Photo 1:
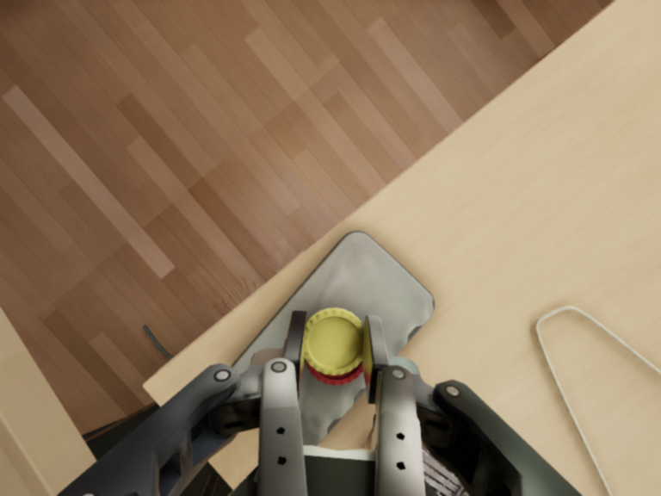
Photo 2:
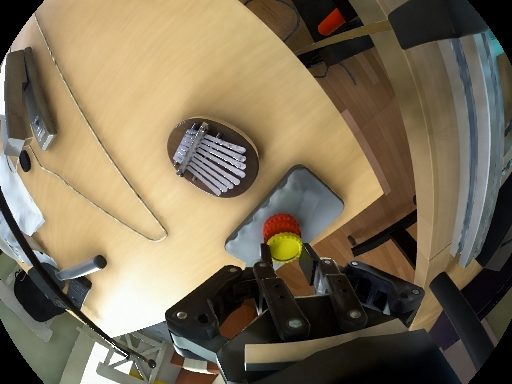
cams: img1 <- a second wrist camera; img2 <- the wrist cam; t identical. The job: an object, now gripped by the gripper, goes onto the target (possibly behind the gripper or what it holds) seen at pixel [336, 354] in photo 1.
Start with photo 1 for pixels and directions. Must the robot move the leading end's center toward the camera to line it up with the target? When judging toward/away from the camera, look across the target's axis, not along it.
no
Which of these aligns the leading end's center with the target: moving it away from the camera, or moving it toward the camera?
away
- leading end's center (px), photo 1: (333, 339)
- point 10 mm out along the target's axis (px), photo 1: (337, 362)
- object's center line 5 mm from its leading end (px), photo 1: (334, 342)
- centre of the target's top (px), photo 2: (282, 239)
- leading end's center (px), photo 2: (284, 246)
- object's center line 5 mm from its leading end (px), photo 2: (284, 250)
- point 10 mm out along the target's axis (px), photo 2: (284, 247)
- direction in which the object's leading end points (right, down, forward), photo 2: [-0.02, -0.45, 0.89]
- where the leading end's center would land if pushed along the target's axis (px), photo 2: (284, 245)
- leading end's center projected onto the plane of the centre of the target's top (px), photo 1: (333, 339)
